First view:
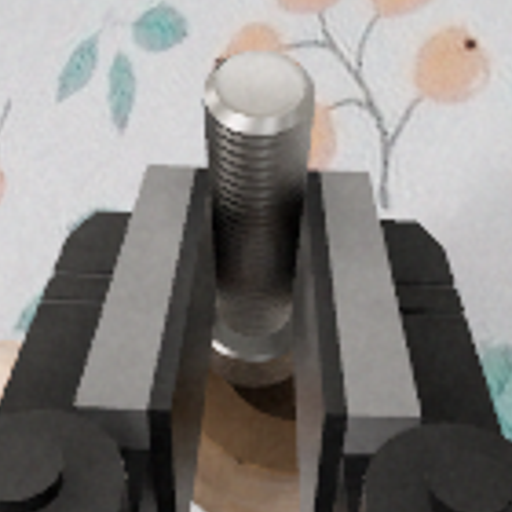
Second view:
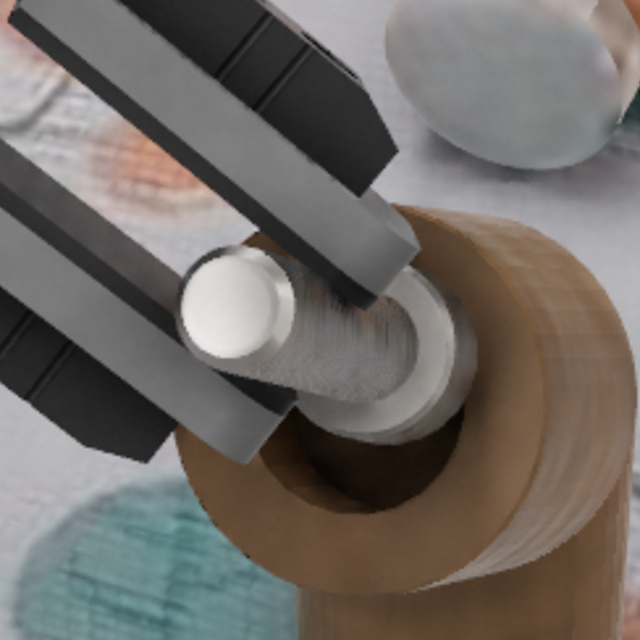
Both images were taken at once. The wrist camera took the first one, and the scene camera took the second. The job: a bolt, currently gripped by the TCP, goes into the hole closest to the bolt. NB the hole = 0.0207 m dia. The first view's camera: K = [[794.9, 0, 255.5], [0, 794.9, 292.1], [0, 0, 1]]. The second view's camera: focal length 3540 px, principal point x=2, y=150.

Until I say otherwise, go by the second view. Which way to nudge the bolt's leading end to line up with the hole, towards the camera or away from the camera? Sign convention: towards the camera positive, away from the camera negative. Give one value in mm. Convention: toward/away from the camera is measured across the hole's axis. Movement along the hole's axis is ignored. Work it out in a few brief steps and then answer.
The second view: leading end at x=392, y=355, hole at x=353, y=398
The first view: leading end at x=253, y=336, hole at x=292, y=351
Let g be the gap along the axis, d the offset away from the second view's camera, and s the offset downward in the second view
s ≈ -3.8 mm
In the second view it looks -3.7 mm out along the axis: 0.3 g + 0.95 d + 0.02 s = -3.7
In the first view it looks 0.2 mm out along the axis: 0.45 g - 0.47 d + 0.76 s = 0.2
Solving: g = 2.2 mm, d = -4.5 mm
Answer: -4.5
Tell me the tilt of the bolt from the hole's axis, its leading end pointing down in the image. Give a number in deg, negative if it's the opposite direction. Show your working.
Leading end at x=392, y=355
30 mm back along its center line: x=300, y=327
If it were straight, that would be at x=283, y=357
The difference has a component of 28.9 px up in the image
At about 12.38 px/mm, that's 28.9 / 12.38 = 2.3 mm
Its back end leans asin(2.3 / 30) = 4° that way, so its leading end points down in the image
Answer: 4
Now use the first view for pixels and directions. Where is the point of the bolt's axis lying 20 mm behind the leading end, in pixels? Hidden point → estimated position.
x=255, y=262
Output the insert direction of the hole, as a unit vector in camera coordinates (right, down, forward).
[-0.10, 0.49, 0.87]
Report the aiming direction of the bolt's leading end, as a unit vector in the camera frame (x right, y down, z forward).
[-0.01, 0.48, 0.88]
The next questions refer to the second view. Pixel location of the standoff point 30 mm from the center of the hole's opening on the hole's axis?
x=242, y=405
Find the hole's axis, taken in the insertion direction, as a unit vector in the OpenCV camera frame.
[0.40, 0.05, 0.92]
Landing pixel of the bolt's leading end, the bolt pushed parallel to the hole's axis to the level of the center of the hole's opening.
x=399, y=355
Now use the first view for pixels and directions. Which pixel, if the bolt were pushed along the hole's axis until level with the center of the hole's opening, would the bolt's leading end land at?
x=252, y=343
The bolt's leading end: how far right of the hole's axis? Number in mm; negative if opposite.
-5.8
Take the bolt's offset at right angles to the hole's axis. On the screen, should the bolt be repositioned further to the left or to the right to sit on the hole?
It should be repositioned further to the right.
